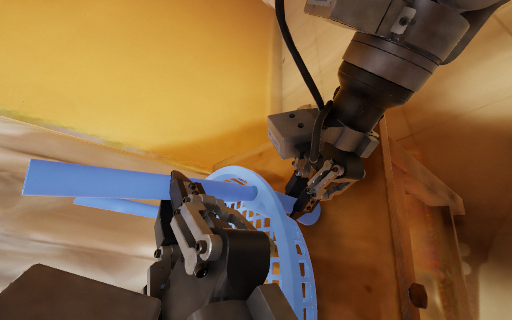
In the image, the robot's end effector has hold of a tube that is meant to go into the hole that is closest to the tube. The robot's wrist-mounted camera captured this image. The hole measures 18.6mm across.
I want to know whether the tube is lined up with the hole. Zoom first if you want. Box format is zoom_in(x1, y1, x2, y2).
zoom_in(180, 130, 280, 230)
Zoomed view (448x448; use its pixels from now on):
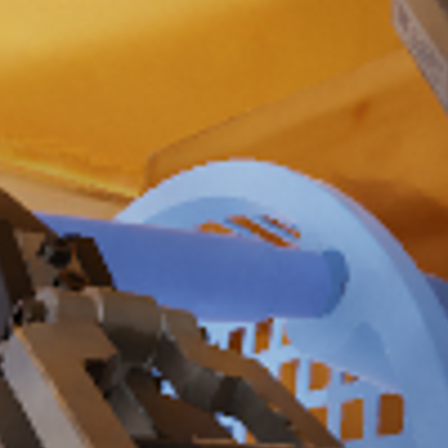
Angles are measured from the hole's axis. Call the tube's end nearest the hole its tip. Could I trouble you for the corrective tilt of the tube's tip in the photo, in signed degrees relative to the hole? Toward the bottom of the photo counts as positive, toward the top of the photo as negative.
+9°
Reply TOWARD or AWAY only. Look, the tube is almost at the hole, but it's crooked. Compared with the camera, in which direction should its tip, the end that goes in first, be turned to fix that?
TOWARD
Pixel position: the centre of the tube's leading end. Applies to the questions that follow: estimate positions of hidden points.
x=309, y=284
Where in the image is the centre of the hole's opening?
x=325, y=283
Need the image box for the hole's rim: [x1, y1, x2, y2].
[304, 248, 347, 318]
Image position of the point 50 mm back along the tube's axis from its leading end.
x=156, y=272
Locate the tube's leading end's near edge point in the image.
x=333, y=290
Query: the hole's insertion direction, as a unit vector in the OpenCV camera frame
[0.78, 0.33, 0.54]
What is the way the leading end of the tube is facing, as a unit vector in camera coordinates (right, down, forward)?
[0.67, 0.16, 0.72]
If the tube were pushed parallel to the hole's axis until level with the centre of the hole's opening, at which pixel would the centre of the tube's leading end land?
x=319, y=287
